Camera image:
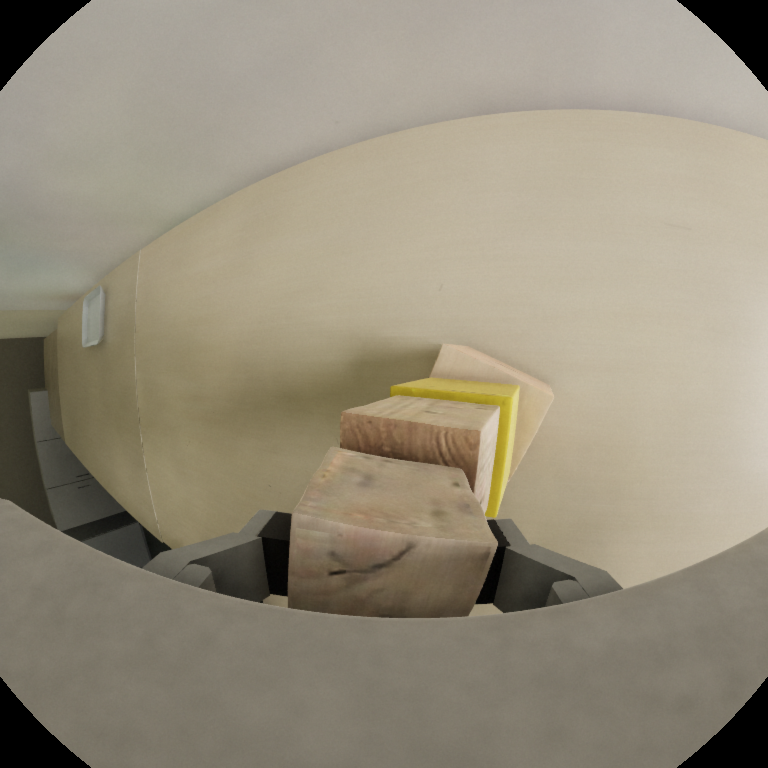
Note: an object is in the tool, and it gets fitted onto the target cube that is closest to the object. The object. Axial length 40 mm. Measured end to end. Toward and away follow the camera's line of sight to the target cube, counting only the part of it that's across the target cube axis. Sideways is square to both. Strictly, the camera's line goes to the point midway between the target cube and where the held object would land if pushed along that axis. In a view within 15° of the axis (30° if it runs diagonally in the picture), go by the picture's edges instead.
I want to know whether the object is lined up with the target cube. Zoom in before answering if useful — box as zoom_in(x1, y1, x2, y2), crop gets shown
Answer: zoom_in(150, 320, 520, 690)
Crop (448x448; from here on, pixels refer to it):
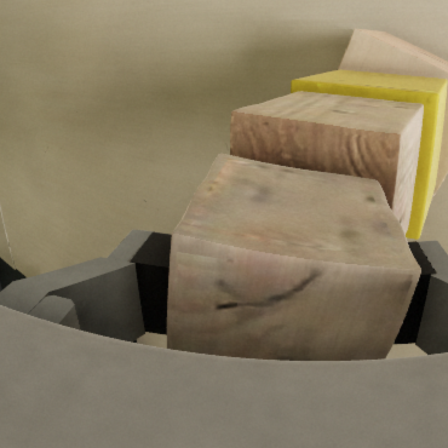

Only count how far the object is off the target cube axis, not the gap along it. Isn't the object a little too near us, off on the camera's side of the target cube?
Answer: No

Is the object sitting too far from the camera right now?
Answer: Yes

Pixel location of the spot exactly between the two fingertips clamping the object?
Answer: [283, 266]

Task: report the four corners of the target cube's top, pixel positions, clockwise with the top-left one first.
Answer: [229, 109], [402, 132], [378, 299], [229, 257]

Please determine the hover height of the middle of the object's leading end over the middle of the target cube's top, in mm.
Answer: 11.8 mm

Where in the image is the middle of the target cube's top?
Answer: [303, 207]

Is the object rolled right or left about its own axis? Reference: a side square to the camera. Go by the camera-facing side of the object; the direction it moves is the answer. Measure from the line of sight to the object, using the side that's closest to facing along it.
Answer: right

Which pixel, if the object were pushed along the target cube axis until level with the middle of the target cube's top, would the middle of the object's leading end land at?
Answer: [303, 219]

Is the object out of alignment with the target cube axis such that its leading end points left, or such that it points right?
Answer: left

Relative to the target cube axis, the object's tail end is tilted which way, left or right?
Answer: right

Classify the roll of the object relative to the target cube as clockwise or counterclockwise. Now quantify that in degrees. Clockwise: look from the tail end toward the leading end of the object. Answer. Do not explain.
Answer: clockwise, 7.8°

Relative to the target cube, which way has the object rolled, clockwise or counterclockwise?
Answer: clockwise

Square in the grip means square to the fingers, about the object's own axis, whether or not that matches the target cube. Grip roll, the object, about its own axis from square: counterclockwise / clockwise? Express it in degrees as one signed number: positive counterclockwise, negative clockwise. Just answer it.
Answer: -8.3

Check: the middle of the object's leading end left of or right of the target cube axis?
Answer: right

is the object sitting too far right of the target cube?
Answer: yes

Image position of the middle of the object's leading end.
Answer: [285, 236]
